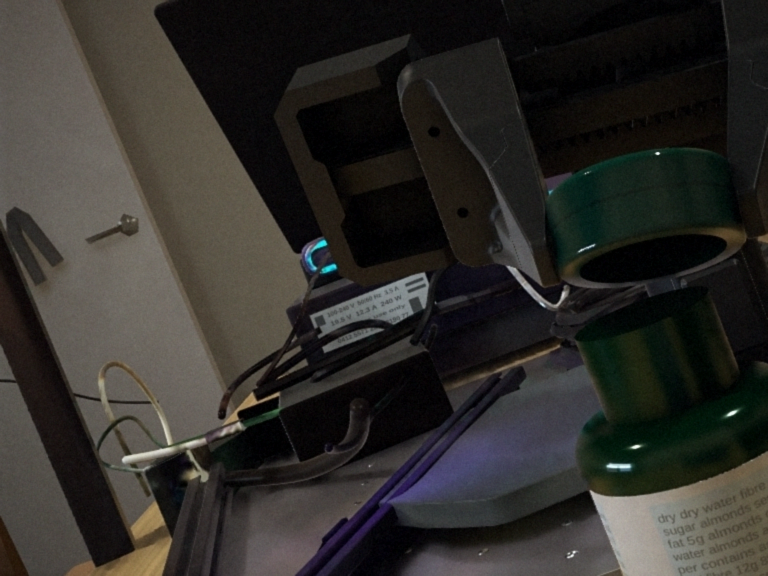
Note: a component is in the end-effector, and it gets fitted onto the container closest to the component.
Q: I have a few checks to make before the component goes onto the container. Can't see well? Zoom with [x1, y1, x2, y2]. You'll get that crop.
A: [448, 60, 768, 380]
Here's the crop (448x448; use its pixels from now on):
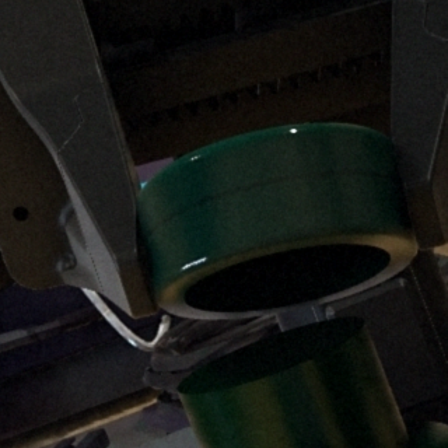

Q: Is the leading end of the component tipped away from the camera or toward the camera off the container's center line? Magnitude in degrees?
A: Toward, 24°

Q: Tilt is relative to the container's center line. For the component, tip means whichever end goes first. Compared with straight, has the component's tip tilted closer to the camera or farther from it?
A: Closer to the camera.

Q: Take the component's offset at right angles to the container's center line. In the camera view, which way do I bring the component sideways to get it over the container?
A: To the left

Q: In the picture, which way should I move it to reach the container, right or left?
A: left

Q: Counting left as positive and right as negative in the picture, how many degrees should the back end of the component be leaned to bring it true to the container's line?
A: 9°

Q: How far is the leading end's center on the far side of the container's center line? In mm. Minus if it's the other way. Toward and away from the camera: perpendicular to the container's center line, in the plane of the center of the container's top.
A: -9.6

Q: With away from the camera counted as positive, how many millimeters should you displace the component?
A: 9.6 mm
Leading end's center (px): (286, 279)
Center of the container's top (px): (269, 355)
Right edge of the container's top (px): (365, 319)
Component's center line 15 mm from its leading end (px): (266, 187)
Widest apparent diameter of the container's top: 200 px
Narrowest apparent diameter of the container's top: 38 px
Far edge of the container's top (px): (264, 338)
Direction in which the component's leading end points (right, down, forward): [0.14, 0.95, -0.28]
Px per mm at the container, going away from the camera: 1.2
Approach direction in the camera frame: [0.38, 0.92, 0.10]
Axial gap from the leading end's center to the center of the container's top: 11.7 mm
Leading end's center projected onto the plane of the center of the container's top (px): (314, 351)
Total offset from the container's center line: 11.6 mm
